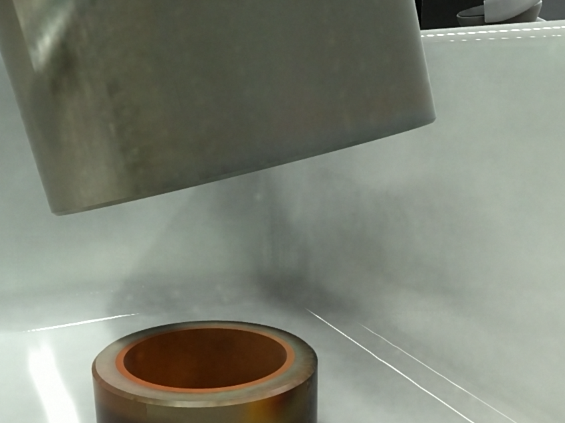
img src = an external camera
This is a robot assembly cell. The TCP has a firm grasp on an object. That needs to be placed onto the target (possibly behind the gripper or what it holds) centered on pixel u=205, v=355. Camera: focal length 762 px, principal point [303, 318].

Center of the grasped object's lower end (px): [247, 166]
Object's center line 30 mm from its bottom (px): [212, 29]
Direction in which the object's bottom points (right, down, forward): [0.23, 0.94, 0.23]
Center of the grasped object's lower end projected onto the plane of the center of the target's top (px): [251, 321]

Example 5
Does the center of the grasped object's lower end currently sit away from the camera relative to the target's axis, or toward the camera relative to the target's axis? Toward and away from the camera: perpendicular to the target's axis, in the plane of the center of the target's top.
Away

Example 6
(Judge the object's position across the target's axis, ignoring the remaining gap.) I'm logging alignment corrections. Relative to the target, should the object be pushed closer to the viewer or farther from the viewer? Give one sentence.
It should be pushed closer to the viewer.

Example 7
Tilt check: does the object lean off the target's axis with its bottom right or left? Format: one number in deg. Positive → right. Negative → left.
13.0

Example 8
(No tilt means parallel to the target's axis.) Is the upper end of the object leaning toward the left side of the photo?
Yes

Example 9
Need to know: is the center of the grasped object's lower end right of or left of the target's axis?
Right

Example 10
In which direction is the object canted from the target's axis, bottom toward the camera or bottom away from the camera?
Toward
